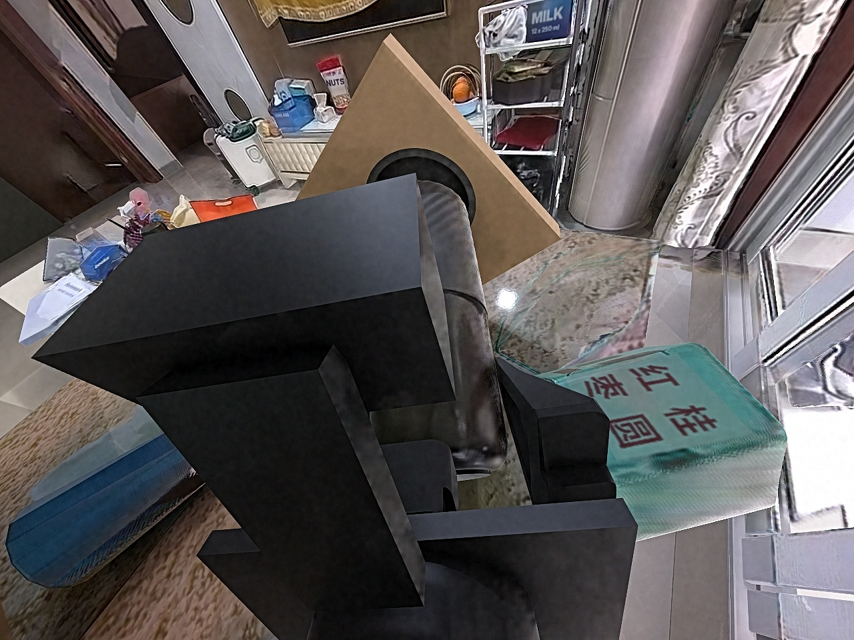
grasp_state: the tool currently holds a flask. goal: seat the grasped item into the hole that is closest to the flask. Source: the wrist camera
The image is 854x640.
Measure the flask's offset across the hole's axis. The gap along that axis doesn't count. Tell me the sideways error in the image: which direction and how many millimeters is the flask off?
Right, 2.9 mm

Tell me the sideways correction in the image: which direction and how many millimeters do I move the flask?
Left, 2.9 mm

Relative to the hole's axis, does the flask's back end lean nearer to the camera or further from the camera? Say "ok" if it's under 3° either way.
ok

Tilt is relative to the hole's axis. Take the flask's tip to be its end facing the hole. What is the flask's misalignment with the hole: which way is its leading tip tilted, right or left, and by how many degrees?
Left, 13 degrees

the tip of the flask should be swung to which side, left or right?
right

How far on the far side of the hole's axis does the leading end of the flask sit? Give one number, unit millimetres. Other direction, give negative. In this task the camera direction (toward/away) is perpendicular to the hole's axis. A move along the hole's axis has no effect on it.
-2.0
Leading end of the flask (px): (418, 225)
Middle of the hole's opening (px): (419, 206)
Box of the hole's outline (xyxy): [372, 156, 468, 245]
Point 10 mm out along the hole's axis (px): (418, 213)
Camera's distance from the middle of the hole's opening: 27.4 cm
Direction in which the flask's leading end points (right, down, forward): [-0.07, -0.85, 0.53]
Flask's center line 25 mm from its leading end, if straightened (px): (413, 245)
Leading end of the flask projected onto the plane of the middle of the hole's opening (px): (423, 205)
